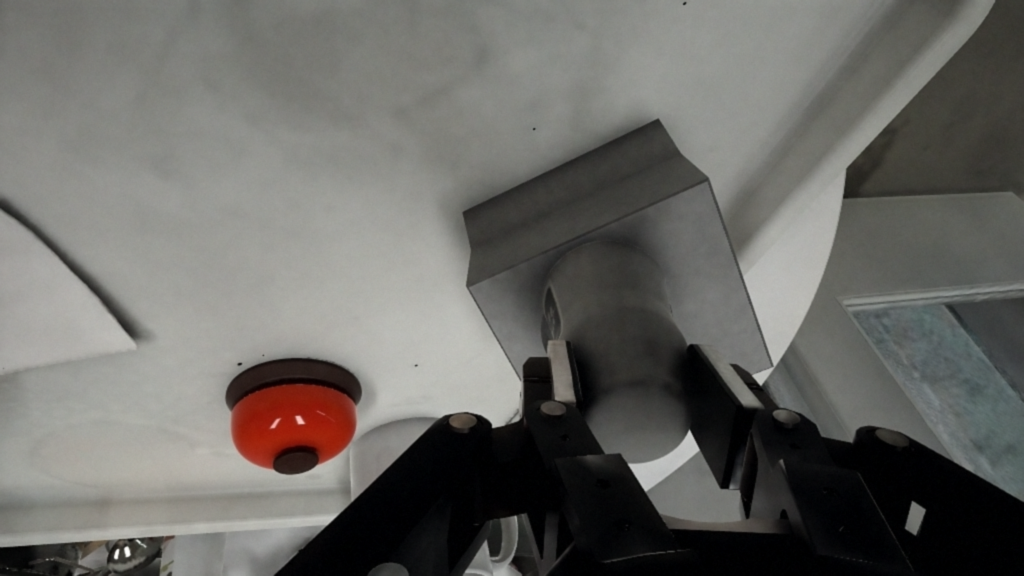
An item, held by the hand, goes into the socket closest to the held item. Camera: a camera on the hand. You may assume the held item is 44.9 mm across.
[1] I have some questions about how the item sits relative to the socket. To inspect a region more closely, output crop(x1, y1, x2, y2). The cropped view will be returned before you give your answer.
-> crop(400, 70, 770, 440)
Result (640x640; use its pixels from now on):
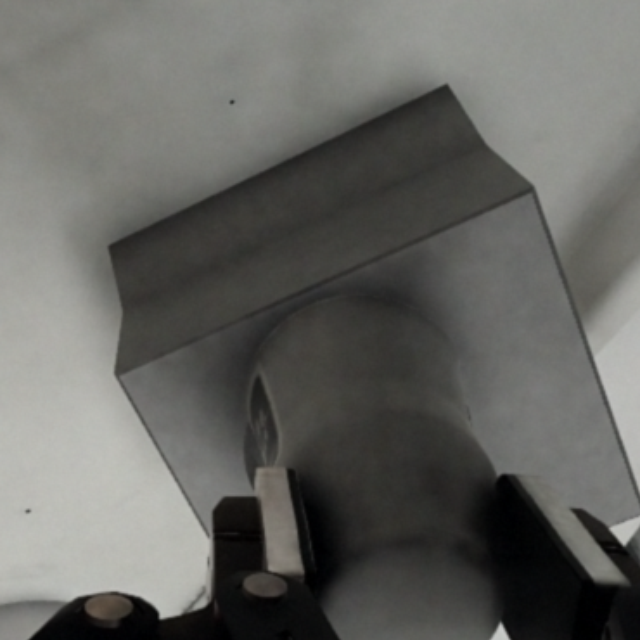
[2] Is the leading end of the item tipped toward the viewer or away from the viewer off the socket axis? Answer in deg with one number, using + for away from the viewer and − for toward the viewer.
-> -1
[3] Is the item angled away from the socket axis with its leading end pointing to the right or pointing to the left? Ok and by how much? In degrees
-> 2 deg right
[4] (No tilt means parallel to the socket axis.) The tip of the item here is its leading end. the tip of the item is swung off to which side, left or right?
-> right
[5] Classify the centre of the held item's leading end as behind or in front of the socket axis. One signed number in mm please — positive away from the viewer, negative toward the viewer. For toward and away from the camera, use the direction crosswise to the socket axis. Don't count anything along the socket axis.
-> -13
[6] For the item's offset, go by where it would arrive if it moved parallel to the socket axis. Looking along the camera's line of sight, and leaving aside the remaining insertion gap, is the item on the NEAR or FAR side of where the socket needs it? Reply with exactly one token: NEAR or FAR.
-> NEAR
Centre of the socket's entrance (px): (357, 447)
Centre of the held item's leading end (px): (353, 393)
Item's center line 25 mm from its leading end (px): (369, 456)
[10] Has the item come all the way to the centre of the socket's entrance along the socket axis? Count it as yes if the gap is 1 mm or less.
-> Yes
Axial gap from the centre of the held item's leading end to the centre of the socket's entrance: 1 mm
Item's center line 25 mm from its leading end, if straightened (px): (373, 454)
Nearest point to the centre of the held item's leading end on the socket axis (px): (358, 449)
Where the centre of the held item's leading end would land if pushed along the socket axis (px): (352, 391)
